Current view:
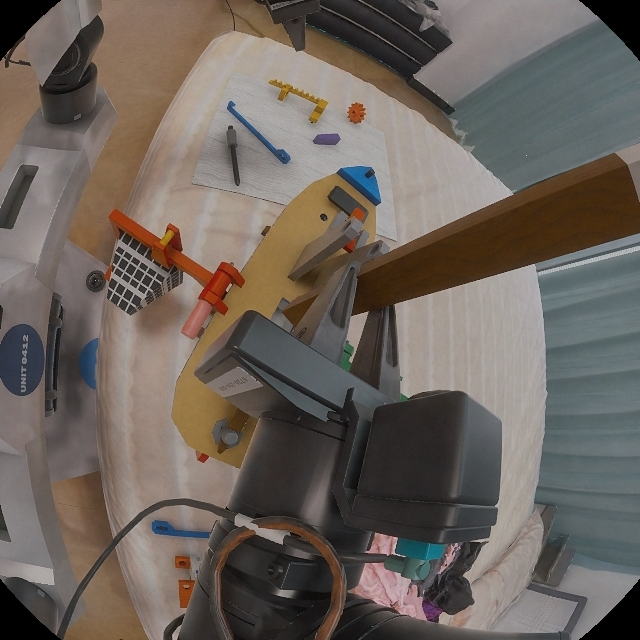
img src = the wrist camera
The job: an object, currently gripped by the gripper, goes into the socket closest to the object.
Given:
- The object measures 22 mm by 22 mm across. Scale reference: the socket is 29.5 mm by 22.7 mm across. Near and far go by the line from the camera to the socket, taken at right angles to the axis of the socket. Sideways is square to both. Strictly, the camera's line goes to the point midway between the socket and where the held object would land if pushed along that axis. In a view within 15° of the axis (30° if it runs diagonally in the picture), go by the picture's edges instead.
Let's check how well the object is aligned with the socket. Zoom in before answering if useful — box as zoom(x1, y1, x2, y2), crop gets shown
zoom(240, 270, 340, 370)
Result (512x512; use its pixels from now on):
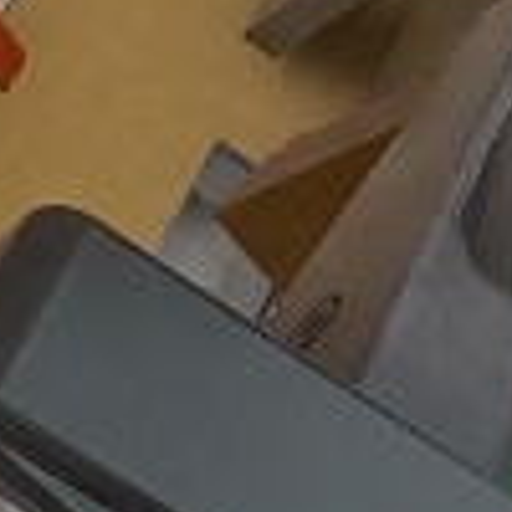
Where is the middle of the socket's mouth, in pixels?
(233,244)
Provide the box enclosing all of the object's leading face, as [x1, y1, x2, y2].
[207, 133, 372, 313]
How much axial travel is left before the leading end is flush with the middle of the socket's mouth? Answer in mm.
26.6 mm
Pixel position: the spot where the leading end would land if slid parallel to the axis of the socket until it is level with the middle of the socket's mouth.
(232,247)
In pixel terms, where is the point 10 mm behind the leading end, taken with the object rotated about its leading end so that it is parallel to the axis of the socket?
(318,211)
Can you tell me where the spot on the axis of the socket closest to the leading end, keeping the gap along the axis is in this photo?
(293,219)
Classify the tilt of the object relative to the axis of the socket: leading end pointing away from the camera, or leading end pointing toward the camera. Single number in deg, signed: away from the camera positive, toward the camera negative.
-1
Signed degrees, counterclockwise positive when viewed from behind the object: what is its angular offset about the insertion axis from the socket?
-16
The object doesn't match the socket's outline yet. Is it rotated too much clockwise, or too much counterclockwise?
It's rotated too much clockwise.
